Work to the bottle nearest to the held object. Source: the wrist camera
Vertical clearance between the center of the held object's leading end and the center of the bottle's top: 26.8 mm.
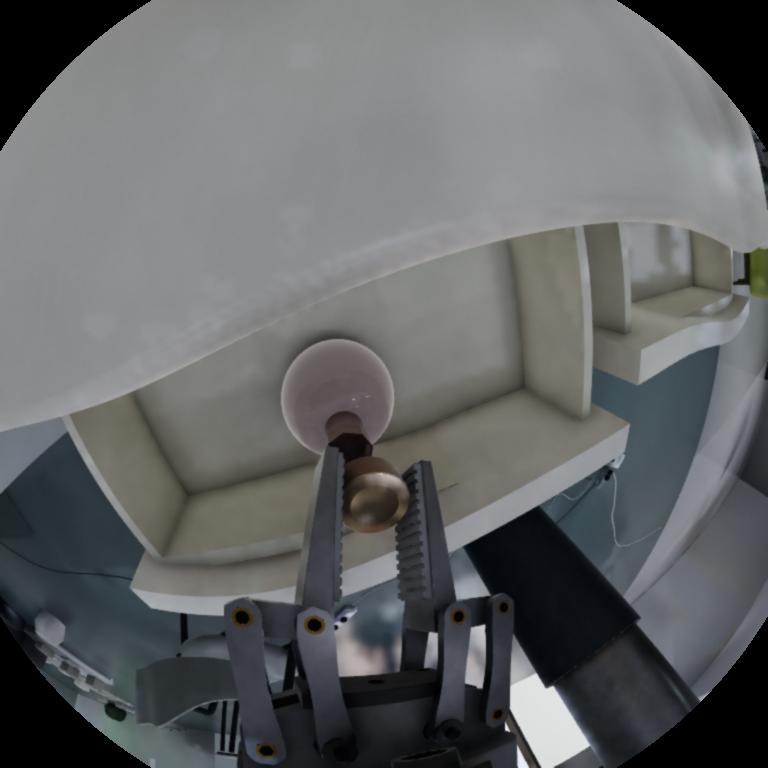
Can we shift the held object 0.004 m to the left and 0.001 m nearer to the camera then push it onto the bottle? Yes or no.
No. Tilt the held object's back end 2 degrees to the left and 5 degrees further from the camera, pivoting on its leading end. Then make that move, and push it straight on.
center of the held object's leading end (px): (366,486)
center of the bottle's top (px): (349,453)
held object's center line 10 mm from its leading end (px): (371,499)
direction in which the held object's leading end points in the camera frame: [-0.24, -0.23, 0.94]
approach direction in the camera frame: [-0.22, -0.32, 0.92]
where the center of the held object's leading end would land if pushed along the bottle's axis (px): (357,453)
